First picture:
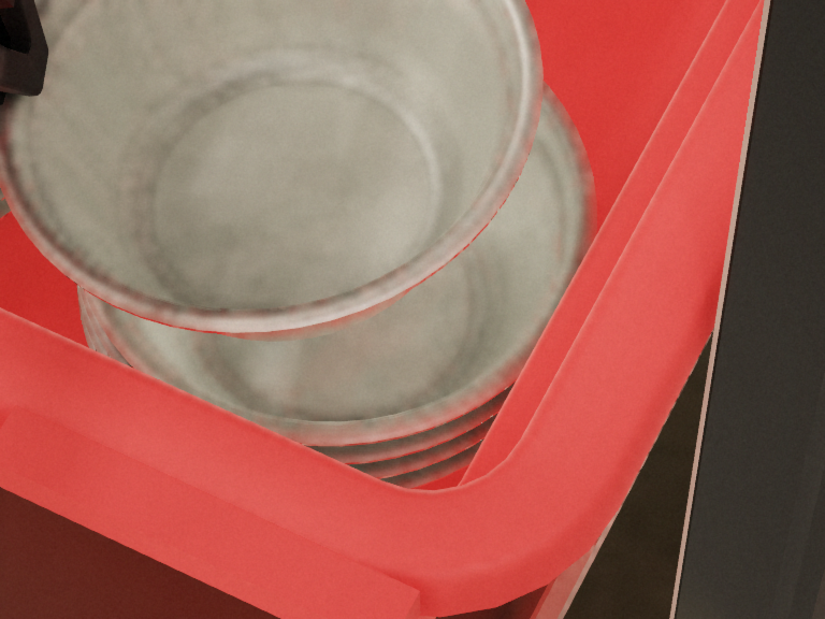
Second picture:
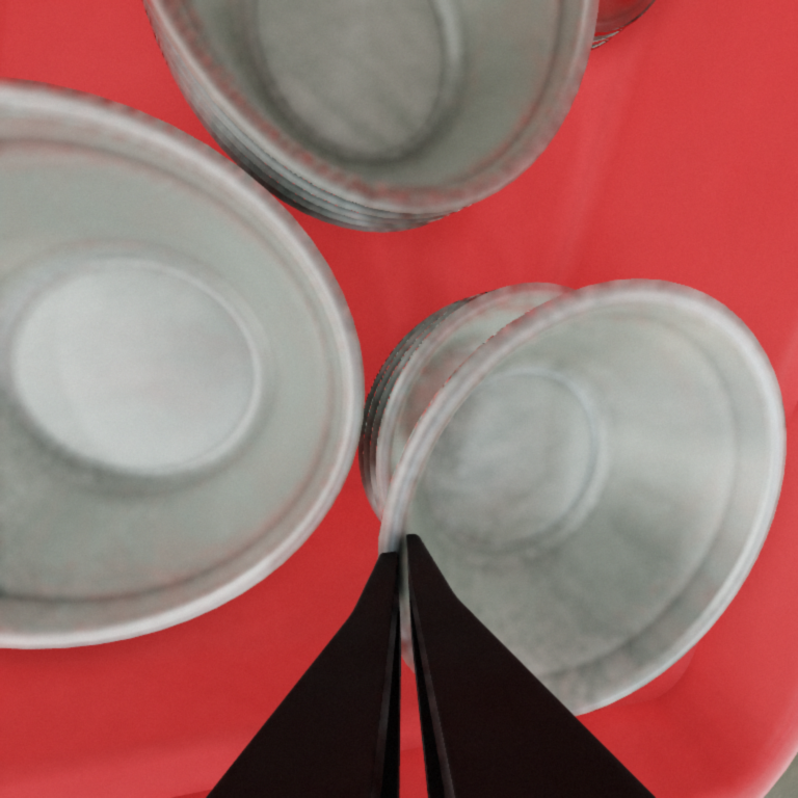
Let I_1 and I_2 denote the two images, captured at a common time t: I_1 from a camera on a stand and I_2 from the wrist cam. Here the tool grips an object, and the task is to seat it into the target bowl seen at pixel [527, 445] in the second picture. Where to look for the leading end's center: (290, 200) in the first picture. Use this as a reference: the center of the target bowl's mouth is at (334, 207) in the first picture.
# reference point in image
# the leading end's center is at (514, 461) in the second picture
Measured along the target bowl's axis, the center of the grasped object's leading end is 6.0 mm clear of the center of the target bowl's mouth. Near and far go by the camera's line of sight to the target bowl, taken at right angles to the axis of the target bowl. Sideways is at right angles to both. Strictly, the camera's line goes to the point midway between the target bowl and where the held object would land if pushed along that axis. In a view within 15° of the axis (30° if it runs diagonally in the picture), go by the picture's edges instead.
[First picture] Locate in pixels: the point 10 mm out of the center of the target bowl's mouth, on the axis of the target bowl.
(333, 188)
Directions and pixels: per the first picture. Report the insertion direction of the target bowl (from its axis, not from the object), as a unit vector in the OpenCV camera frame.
[0.01, 0.48, 0.87]
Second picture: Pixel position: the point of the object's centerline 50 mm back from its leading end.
(599, 519)
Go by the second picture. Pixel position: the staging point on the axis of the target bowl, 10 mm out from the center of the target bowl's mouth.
(542, 453)
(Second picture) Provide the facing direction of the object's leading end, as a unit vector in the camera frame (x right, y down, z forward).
[-0.26, -0.22, 0.94]
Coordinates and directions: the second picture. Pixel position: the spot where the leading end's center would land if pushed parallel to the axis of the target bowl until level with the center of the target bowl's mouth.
(506, 456)
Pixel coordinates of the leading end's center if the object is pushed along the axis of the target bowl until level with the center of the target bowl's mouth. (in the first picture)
(291, 211)
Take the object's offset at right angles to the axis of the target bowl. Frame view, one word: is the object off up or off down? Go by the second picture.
down
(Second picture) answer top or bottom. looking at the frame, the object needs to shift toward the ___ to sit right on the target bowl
top
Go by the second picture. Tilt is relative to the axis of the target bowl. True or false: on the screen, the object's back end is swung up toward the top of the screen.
False
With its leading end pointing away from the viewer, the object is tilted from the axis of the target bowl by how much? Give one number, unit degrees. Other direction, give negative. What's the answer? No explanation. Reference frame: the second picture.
5
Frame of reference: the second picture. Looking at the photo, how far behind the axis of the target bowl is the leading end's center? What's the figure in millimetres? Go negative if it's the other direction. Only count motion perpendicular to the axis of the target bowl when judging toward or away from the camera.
-8
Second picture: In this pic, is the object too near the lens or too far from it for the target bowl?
Too near
